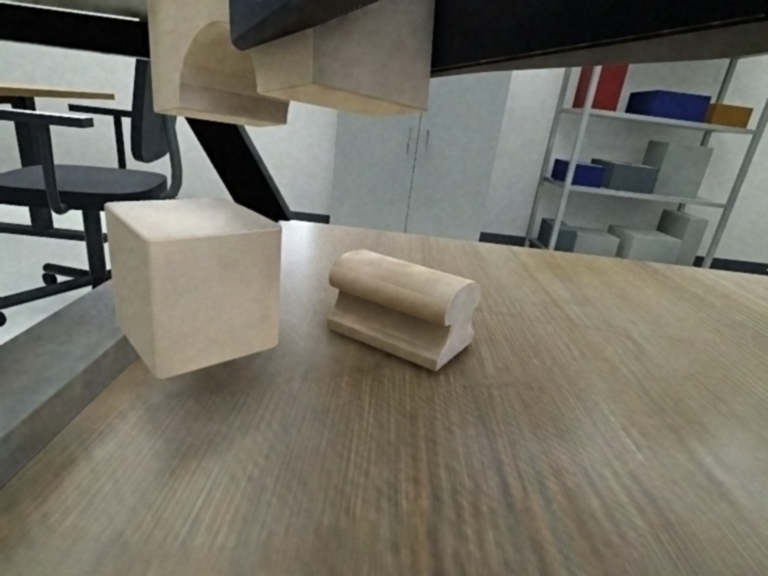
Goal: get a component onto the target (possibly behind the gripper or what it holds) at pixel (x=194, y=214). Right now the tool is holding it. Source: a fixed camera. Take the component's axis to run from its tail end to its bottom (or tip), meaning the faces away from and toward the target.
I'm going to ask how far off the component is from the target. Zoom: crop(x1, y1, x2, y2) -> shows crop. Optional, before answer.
crop(0, 0, 470, 470)
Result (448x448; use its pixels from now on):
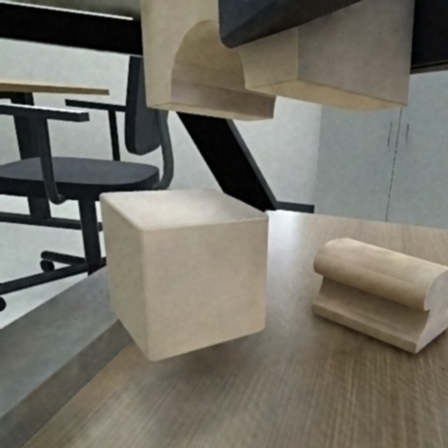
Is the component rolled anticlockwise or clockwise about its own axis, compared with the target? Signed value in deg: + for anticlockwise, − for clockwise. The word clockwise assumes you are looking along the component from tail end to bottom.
+3
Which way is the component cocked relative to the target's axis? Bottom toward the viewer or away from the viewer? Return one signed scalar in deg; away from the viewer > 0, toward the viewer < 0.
-9
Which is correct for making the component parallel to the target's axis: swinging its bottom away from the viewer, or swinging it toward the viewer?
Away
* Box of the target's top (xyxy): [94, 187, 276, 228]
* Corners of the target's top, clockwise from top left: (94, 192), (215, 187), (276, 216), (139, 228)
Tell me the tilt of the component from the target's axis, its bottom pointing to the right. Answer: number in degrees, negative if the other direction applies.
+1
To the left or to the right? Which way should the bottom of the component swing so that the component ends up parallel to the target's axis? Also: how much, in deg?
Left, 1°
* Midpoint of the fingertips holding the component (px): (290, 30)
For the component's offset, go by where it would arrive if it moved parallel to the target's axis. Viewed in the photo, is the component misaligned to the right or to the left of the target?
Right
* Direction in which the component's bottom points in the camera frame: [-0.05, 0.97, 0.22]
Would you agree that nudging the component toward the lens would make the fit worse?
No
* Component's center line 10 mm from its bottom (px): (263, 60)
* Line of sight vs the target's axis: 76°
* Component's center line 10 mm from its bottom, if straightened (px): (265, 59)
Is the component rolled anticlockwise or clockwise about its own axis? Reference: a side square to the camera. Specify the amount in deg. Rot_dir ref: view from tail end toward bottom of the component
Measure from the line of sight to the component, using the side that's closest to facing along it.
Anticlockwise, 34°
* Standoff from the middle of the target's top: 22.3 mm
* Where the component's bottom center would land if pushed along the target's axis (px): (261, 202)
